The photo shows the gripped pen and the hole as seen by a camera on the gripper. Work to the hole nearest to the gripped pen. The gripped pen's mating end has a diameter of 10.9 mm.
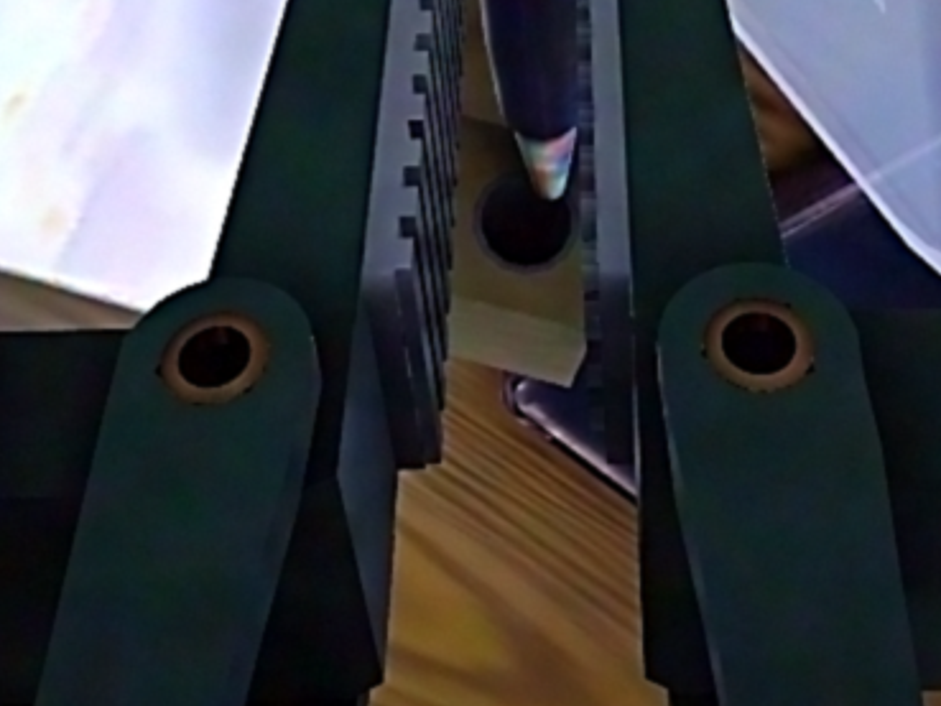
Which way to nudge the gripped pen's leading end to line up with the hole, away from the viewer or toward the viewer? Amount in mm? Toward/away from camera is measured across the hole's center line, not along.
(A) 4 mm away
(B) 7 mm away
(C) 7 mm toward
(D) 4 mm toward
D
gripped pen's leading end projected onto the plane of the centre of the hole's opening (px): (549, 198)
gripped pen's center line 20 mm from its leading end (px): (542, 96)
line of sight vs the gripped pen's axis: 35 degrees
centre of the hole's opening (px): (526, 220)
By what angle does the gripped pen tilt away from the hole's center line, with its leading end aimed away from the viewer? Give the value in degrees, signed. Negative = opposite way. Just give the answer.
-14
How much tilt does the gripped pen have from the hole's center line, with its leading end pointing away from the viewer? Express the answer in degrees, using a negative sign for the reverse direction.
-14
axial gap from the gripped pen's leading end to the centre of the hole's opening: 1 mm
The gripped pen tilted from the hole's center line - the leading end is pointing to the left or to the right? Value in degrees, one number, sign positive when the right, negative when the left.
11
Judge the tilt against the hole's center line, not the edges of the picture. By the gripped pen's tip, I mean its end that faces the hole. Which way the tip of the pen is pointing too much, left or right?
It points too much to the right.
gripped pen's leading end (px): (550, 195)
